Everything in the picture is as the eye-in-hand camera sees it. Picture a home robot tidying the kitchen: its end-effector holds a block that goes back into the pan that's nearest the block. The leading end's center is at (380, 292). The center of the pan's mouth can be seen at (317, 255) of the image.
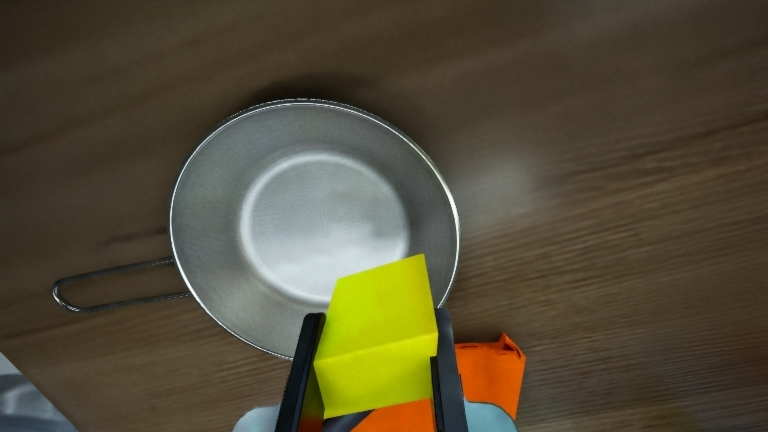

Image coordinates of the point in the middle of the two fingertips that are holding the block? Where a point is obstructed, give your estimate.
(376, 324)
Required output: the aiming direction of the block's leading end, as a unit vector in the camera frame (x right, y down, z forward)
[0.03, -0.42, 0.90]
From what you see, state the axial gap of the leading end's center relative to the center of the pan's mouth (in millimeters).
13.9
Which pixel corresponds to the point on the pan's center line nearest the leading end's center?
(310, 270)
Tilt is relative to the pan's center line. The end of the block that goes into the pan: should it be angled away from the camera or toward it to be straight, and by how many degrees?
Away from the camera, 5°
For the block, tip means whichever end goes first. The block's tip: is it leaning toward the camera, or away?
toward
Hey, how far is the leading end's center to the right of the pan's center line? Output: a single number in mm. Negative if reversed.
+31.4
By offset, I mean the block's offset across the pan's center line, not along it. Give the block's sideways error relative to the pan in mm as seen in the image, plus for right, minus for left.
+31.4 mm
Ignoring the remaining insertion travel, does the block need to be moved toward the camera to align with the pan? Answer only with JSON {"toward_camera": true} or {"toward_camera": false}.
{"toward_camera": true}
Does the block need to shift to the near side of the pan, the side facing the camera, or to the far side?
near
